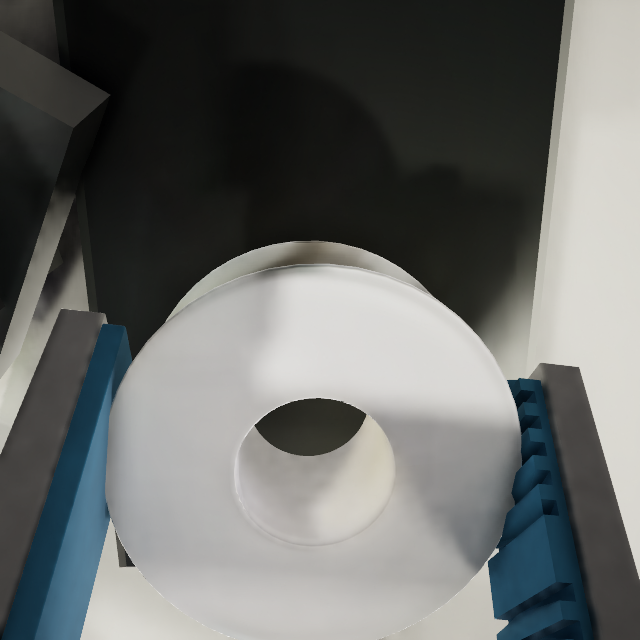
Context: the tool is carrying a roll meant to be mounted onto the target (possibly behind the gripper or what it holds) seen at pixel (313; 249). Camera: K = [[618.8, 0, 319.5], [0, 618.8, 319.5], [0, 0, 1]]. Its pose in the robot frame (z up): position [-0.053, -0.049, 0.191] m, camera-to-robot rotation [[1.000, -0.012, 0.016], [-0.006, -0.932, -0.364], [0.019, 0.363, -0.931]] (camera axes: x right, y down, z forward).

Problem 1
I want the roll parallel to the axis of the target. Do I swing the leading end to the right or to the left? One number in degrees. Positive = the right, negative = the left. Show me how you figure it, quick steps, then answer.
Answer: Leading end at (308, 400)
20 mm back along its center line: (313, 448)
If it were straight, that would be at (309, 464)
The difference has a component of 4.5 px to the right
At about 6.65 px/mm, that's 4.5 / 6.65 = 0.7 mm
Its back end leans asin(0.7 / 20) = 2° that way, so its leading end points to the left
Answer: 2
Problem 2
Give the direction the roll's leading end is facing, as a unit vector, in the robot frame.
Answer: [-0.03, -0.13, -0.99]
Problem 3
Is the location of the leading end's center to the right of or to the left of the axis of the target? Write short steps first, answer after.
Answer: Leading end at (308, 400), target at (313, 249)
Gap along the axis ≈ 28.5 mm
Pushed straight on, it lands at (308, 338)
Its miss has a component of 5.9 px to the left
Scale that way ≈ 4.59 px/mm
Offset = 5.9 / 4.59 = 1.3 mm
Answer: left
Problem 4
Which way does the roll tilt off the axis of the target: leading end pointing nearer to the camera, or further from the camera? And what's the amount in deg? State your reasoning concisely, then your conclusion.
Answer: If it were straight, the roll would be seen about 29° from end-on
It's seen about 21° from end-on
Its back end leans 29 - 21 = 8° nearer to the camera, so its leading end points further from the camera
Answer: 8° further
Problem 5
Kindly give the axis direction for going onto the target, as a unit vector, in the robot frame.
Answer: [0.00, 0.00, -1.00]
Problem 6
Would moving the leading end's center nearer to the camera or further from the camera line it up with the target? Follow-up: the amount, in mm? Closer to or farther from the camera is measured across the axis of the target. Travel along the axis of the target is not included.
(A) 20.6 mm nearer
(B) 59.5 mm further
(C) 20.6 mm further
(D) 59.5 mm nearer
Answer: A
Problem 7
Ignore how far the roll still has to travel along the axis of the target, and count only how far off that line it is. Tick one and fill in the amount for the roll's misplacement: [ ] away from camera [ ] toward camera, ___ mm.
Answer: Away from camera, 20.6 mm
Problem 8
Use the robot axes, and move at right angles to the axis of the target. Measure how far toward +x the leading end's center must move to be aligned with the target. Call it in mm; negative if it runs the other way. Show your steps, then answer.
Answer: Move to the right ≈ 1.3 mm, along [1.00, 0.00, 0.00]
Move further from the camera ≈ -20.6 mm, along [0.00, -1.00, 0.00]
x: 1.3 × 1.0 + -20.6 × 0.0 = 1.3 mm
Answer: 1.3
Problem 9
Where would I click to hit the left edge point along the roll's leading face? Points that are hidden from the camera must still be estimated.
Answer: (147, 405)
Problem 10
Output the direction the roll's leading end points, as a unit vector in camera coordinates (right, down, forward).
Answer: [-0.05, -0.24, 0.97]
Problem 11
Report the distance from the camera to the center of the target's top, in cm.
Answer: 13.2 cm
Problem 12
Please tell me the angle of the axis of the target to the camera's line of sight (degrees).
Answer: 15
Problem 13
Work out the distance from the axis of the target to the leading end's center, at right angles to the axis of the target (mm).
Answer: 20.6
